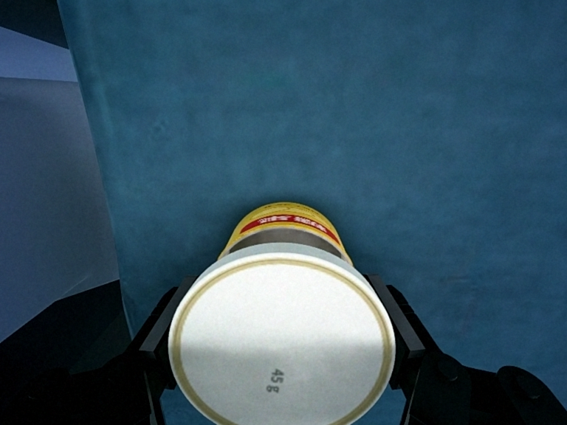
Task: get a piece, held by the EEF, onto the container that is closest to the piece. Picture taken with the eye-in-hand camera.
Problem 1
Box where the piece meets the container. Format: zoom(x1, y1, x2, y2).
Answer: zoom(120, 125, 420, 425)
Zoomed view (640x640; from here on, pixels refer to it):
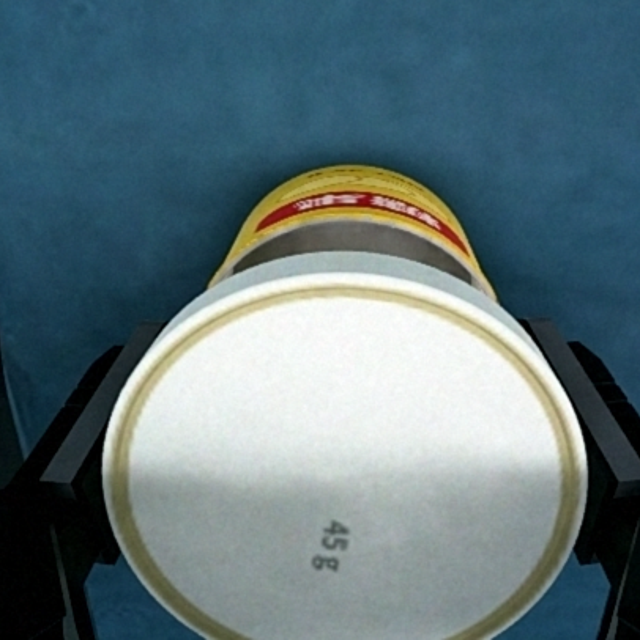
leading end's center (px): (344, 456)
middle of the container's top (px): (349, 359)
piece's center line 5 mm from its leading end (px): (343, 479)
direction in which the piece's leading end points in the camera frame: [0.02, -0.24, 0.97]
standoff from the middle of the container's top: 30.7 mm
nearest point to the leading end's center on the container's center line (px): (345, 472)
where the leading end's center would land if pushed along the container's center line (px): (348, 346)

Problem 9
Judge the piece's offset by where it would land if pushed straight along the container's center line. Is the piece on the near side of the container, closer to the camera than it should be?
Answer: Yes

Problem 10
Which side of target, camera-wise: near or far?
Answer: Near.

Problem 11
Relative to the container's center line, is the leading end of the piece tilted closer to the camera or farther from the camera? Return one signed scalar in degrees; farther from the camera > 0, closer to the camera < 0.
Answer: +5.4

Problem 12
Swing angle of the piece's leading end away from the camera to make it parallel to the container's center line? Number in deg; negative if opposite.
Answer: -5.4

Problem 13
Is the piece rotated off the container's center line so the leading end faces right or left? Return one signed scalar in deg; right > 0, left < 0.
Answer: 0.0
